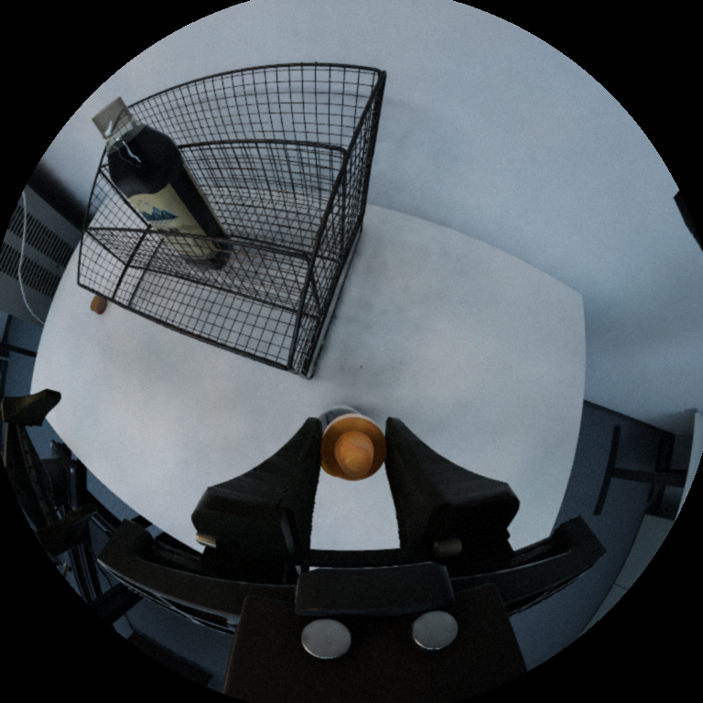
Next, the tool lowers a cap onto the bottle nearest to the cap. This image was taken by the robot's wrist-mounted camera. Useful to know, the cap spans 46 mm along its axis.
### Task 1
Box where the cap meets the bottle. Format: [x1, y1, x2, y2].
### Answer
[300, 390, 420, 510]
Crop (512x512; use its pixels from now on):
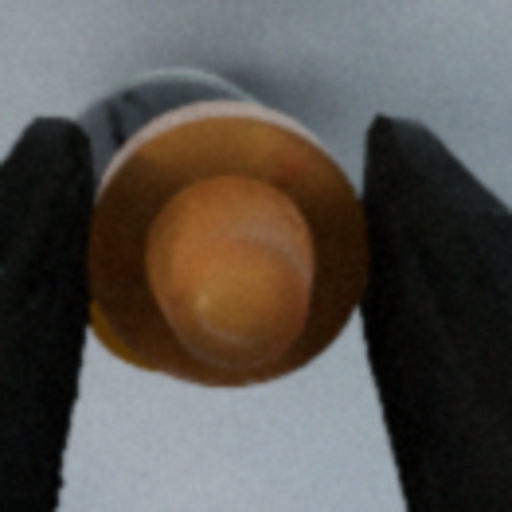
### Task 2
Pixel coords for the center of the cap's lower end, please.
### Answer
(223, 228)
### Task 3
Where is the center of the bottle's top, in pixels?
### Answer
(169, 287)
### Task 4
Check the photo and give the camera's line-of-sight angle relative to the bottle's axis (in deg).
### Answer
13°
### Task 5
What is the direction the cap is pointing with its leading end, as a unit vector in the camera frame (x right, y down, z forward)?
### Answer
[-0.02, 0.21, 0.98]
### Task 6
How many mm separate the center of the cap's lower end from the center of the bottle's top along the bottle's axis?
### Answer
Can't tell exactly from nearly end-on: probably 5 to 21 mm. A side view would settle it.
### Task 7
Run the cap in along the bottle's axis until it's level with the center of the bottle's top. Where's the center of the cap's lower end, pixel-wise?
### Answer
(219, 209)
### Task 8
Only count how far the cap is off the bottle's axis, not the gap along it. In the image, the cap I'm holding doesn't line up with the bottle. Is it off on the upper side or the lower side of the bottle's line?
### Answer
upper
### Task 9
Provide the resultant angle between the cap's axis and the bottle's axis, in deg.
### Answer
1°
